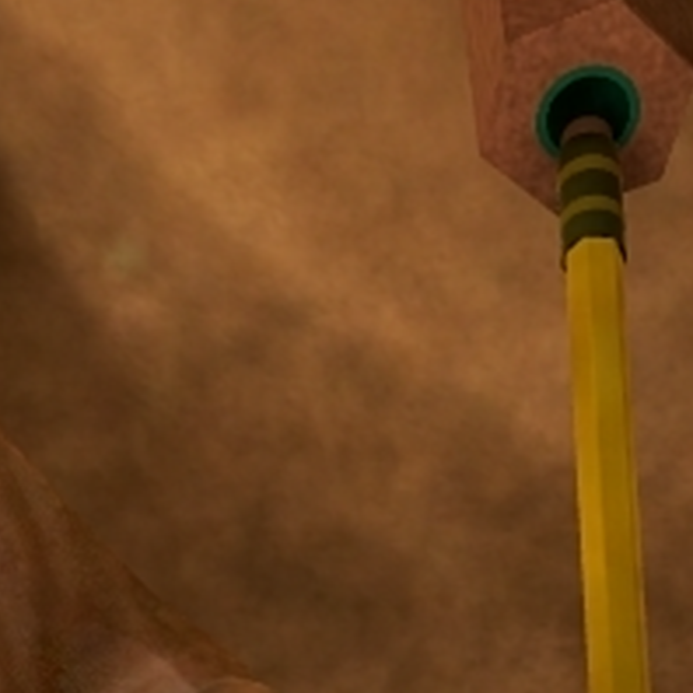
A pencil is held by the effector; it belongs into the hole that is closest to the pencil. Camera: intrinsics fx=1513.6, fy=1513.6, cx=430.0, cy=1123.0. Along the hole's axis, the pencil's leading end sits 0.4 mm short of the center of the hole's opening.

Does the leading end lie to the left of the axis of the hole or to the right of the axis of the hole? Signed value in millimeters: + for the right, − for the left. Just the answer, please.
-0.5
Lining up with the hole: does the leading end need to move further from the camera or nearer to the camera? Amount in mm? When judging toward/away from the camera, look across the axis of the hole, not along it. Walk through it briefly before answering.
Leading end at (586, 131), hole at (588, 117)
Gap along the axis ≈ 0.4 mm
Pushed straight in, it lands at (586, 129)
Its miss has a component of 11.5 px further from the camera
Scale that way ≈ 7.59 px/mm
Offset = 11.5 / 7.59 = 1.5 mm
So: nearer, 1.5 mm
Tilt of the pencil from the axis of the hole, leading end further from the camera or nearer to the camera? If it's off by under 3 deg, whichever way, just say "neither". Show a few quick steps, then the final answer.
Leading end at (586, 131)
50 mm back along its center line: (608, 502)
If it were straight, that would be at (638, 453)
The difference has a component of 45.2 px further from the camera
At about 6.24 px/mm, that's 45.2 / 6.24 = 7.2 mm
Its tail end leans asin(7.2 / 50) = 8° that way, so its leading end points nearer to the camera
So: nearer
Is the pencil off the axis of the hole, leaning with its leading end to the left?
no
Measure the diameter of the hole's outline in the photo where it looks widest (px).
90 px
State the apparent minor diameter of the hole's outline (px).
76 px
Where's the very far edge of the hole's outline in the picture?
(594, 155)
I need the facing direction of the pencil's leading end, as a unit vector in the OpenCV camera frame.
[-0.03, -0.98, 0.18]
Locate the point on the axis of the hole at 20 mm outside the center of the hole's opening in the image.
(607, 238)
